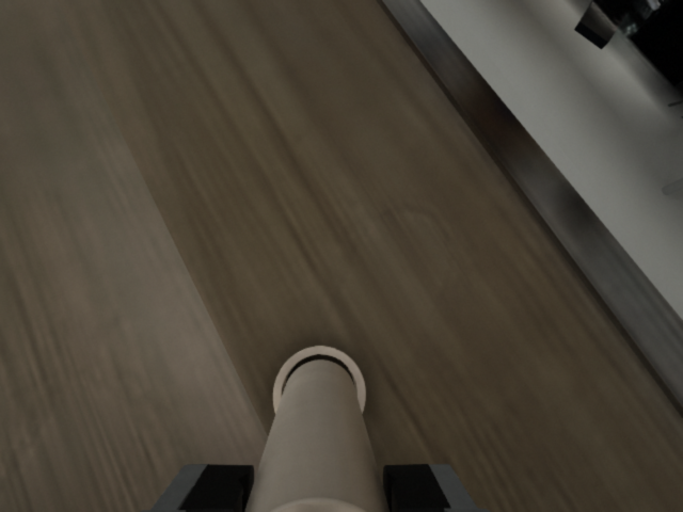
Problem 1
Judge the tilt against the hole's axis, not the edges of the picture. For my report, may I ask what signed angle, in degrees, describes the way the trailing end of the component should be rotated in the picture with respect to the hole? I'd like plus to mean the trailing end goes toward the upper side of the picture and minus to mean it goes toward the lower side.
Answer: +13°
